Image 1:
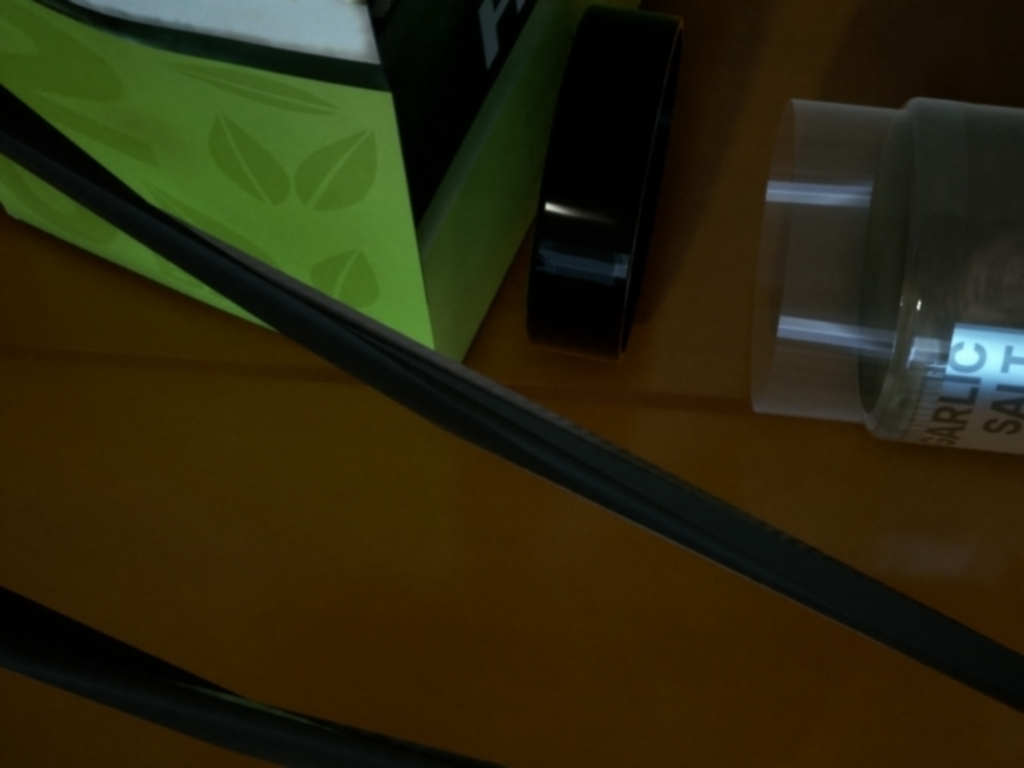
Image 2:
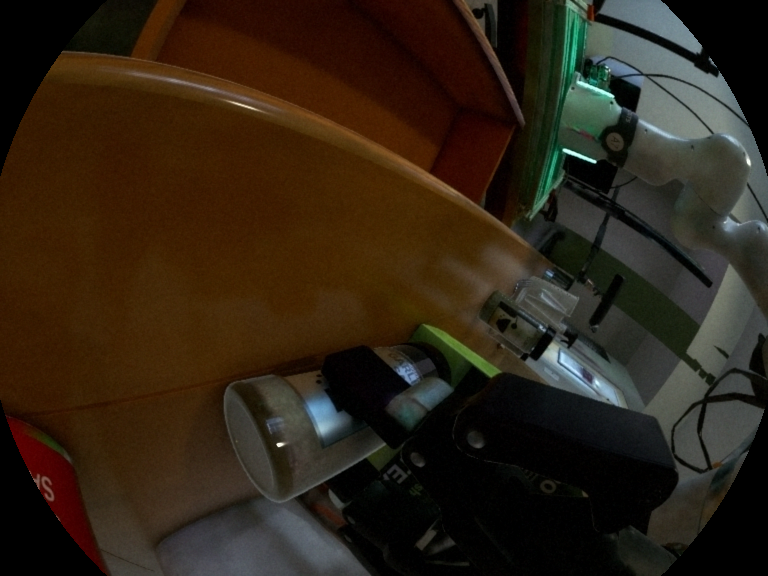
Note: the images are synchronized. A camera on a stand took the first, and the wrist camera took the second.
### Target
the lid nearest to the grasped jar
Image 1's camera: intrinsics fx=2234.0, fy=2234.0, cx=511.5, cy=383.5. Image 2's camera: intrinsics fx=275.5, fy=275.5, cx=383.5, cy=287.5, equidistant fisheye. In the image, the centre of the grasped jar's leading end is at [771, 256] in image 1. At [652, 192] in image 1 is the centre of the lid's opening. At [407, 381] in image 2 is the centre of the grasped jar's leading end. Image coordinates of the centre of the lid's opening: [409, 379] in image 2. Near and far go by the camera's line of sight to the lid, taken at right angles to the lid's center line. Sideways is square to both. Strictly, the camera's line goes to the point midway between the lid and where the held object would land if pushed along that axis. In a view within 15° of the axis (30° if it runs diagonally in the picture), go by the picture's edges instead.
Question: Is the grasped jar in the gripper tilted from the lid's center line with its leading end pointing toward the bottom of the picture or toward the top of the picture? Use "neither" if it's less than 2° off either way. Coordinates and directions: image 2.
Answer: neither
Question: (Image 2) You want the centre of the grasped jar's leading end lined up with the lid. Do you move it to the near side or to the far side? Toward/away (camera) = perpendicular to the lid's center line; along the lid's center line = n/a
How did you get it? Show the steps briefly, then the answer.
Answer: Image 2: leading end at [407, 381], lid at [409, 379]
Image 1: leading end at [771, 256], lid at [652, 192]
Let g be the gap along the axis, d the offset away from image 2's camera, and s the offset downward in image 2
s ≈ 0.1 mm
In image 2 it looks 1.3 mm out along the axis: 0.54 g + 0.84 d = 1.3
In image 1 it looks 16.2 mm out along the axis: 1.0 g + 0.04 d - 0.03 s = 16.2
Solving: g = 16.6 mm, d = -9.1 mm
=> Far side
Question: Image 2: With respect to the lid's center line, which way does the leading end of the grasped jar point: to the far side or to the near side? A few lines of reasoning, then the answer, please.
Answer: If it were straight, the grasped jar would be seen about 33° from end-on
It's seen about 39° from end-on
Its tail end leans 39 - 33 = 6° to the far side, so its leading end points to the near side
=> Near side
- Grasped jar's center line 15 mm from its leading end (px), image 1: [891, 268]
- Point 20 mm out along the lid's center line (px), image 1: [805, 219]
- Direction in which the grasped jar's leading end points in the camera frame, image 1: [-0.99, -0.10, 0.02]
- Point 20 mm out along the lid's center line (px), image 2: [391, 388]
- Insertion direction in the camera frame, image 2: [0.56, 0.05, 0.82]
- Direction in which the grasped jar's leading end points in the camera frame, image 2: [0.63, -0.02, 0.77]
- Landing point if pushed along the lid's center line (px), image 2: [421, 374]
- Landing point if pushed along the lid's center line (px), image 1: [641, 233]
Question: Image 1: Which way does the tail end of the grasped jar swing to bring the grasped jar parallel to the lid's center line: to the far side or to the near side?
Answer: Near side
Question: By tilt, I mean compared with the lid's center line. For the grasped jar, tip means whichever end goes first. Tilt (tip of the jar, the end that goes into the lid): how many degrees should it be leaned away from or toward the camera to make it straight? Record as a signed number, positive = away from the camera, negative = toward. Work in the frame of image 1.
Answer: 5°
